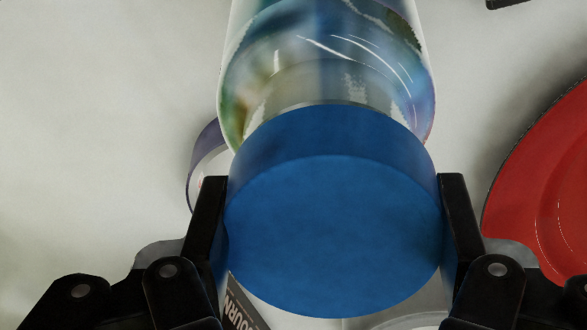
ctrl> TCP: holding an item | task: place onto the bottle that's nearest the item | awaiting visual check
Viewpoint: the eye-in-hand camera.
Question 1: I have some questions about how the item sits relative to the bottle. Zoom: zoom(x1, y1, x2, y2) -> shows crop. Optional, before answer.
zoom(150, 0, 460, 310)
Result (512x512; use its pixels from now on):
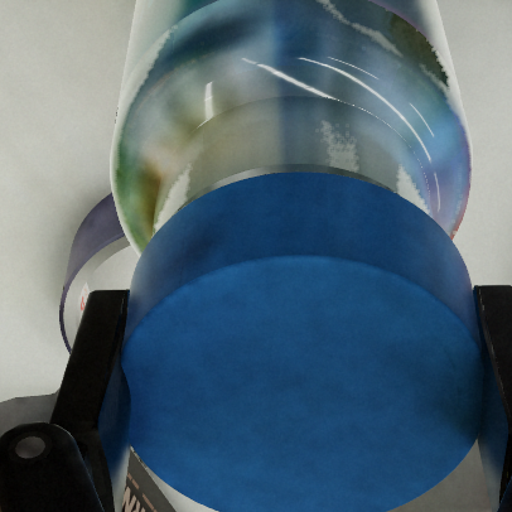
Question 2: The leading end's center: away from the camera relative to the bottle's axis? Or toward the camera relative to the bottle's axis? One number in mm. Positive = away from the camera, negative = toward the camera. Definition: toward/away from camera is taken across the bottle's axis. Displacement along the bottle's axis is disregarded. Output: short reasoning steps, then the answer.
Leading end at [299, 315], bottle at [294, 283]
Gap along the axis ≈ 7.0 mm
Pushed straight on, it lands at [298, 289]
Its miss has a component of 5.3 px away from the camera
Scale that way ≈ 4.2 px/mm
Offset = 5.3 / 4.2 = 1.3 mm
=> 1.3
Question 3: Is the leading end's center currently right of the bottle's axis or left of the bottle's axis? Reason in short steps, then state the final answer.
Leading end at [299, 315], bottle at [294, 283]
Gap along the axis ≈ 7.0 mm
Pushed straight on, it lands at [298, 289]
Its miss has a component of 4.0 px right
Scale that way ≈ 5.62 px/mm
Offset = 4.0 / 5.62 = 0.7 mm
=> right
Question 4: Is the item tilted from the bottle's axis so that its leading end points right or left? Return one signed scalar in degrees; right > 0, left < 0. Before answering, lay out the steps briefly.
Leading end at [299, 315]
20 mm back along its center line: [299, 396]
If it were straight, that would be at [303, 400]
The difference has a component of 3.1 px left
At about 6.25 px/mm, that's 3.1 / 6.25 = 0.5 mm
Its back end leans asin(0.5 / 20) = 1° that way, so its leading end points right
=> 1
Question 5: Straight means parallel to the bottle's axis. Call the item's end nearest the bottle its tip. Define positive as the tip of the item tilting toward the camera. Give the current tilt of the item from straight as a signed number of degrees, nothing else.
-3
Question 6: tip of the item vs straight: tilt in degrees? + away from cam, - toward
+3°
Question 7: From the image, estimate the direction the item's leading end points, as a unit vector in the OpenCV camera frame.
[0.04, -0.61, 0.79]
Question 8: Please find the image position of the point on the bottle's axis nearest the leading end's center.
[295, 310]
